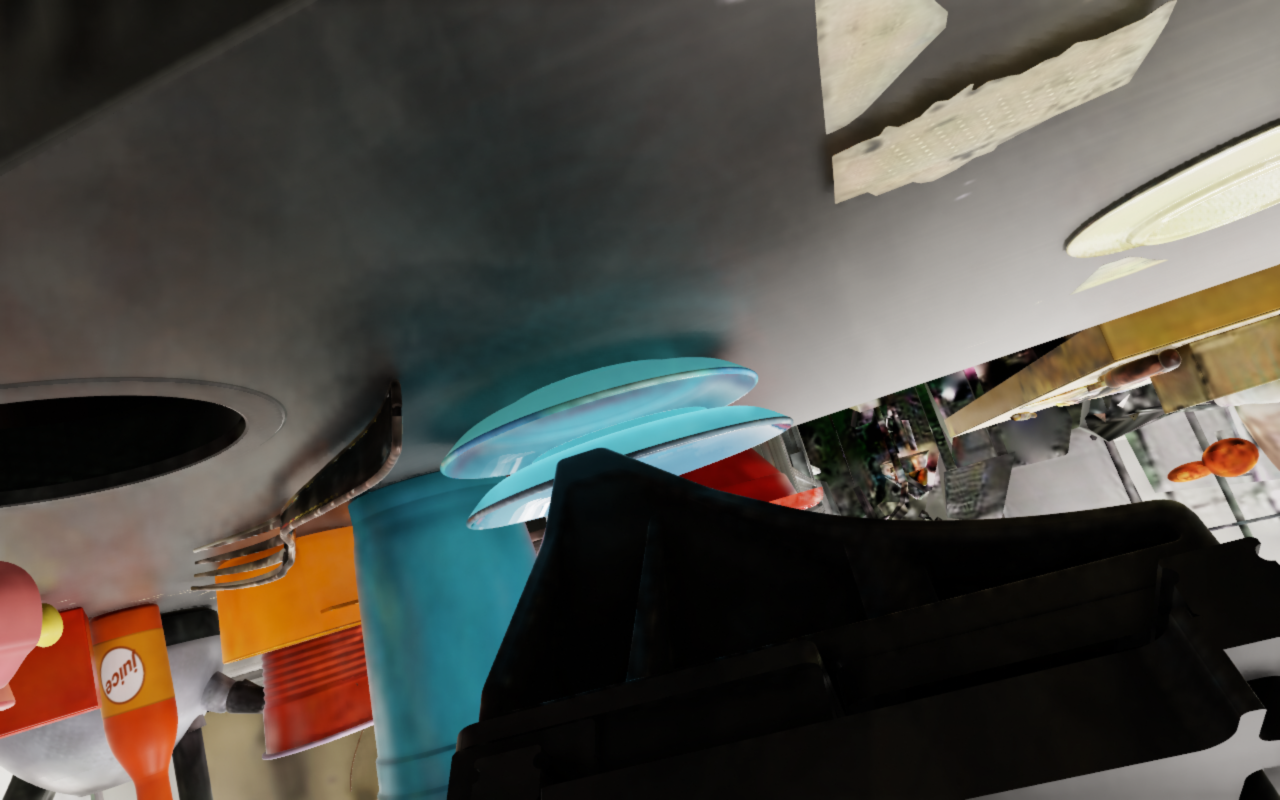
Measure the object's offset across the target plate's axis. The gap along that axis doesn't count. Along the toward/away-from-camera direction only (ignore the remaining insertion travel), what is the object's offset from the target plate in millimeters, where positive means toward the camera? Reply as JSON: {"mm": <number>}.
{"mm": 4.8}
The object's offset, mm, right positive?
4.3 mm
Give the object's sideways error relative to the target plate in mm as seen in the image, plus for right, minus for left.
+4.3 mm
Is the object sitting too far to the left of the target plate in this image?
No
